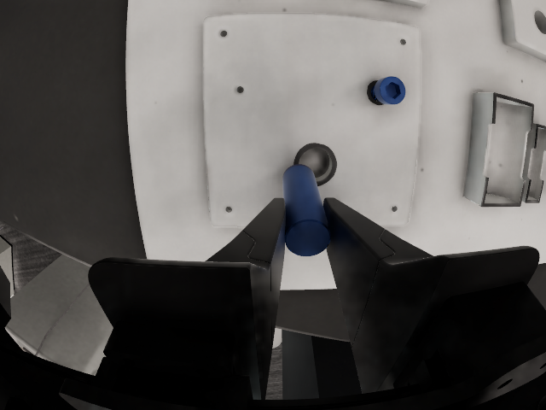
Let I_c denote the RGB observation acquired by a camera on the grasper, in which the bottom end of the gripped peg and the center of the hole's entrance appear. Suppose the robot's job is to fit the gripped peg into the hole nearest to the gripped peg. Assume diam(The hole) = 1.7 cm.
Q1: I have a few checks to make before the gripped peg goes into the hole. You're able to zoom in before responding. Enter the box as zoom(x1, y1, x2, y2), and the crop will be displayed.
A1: zoom(190, 130, 340, 280)
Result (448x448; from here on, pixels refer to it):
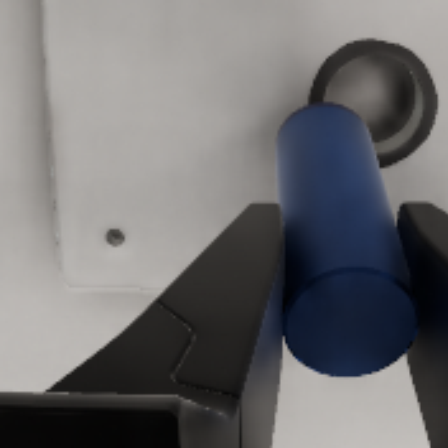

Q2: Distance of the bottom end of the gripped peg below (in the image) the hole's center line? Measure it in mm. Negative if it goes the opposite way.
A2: 7

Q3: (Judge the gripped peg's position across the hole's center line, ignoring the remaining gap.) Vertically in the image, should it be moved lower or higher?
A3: Higher

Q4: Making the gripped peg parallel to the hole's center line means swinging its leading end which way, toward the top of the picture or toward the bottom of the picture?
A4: Down

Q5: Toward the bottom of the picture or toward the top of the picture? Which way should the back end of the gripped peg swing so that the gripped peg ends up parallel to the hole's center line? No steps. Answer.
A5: Up
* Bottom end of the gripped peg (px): [323, 145]
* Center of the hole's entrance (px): [374, 105]
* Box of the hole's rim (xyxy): [323, 54, 424, 154]
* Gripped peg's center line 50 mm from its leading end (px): [351, 325]
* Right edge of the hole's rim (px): [424, 106]
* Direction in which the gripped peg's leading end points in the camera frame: [0.01, -0.49, 0.87]

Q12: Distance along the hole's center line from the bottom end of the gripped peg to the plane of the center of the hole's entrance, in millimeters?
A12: Can't tell exactly when looking along the axis: about 0 to 12 mm. A look from the side would settle it.
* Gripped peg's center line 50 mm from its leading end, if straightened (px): [356, 252]
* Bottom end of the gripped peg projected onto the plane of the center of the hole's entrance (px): [322, 142]
